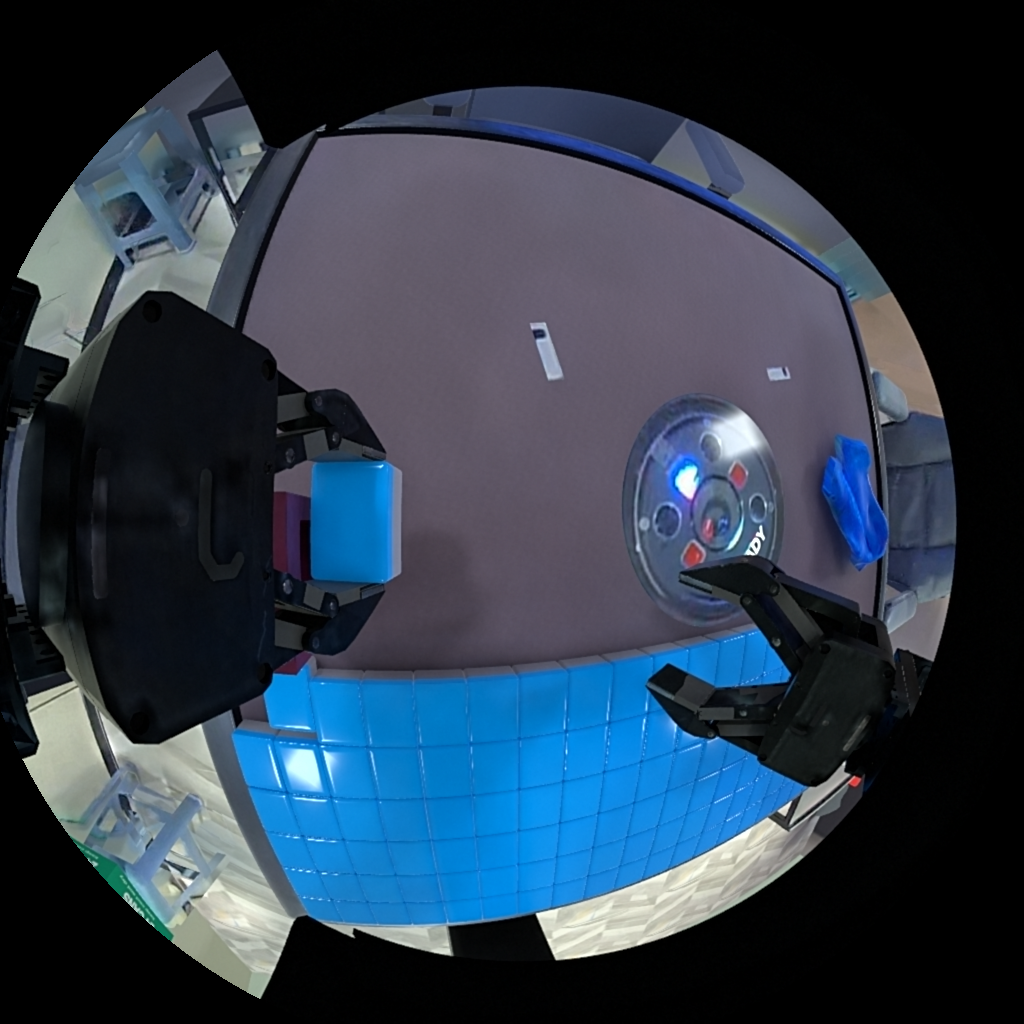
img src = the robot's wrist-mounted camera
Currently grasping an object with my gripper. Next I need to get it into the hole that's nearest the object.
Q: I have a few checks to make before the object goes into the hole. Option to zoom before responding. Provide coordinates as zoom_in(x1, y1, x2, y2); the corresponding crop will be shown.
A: zoom_in(210, 300, 570, 660)
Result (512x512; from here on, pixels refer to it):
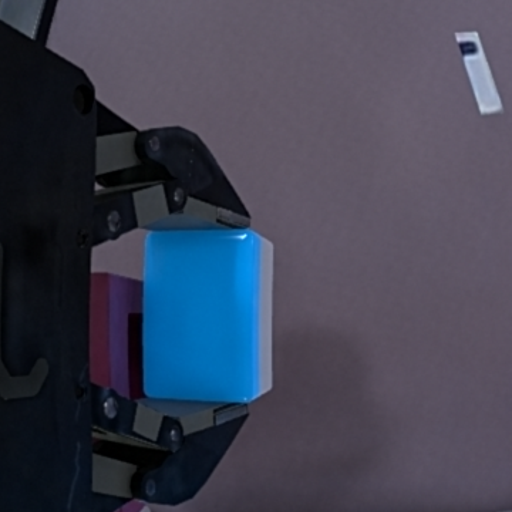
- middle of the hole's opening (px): (142,392)
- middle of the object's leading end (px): (159,314)
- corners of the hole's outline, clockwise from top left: (127,312), (151,313), (157,458), (135,481)
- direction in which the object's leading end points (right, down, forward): [-1.00, -0.01, -0.06]
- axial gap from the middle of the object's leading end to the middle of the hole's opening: 7.0 mm
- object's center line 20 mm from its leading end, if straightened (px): (217,314)
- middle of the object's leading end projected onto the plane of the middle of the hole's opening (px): (139,314)
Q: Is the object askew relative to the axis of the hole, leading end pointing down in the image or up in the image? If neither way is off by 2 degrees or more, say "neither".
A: neither
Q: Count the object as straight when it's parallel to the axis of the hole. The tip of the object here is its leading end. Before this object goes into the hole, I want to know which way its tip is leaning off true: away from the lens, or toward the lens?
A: Away from the lens
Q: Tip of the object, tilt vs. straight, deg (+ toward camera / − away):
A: -10.1°
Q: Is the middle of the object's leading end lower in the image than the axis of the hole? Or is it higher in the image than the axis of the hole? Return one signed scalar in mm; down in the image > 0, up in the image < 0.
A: -26.0
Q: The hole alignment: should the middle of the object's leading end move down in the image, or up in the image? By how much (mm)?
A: 26.0 mm down
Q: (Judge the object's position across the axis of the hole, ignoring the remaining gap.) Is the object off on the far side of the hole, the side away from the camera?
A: No
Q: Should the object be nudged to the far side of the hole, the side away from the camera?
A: Yes
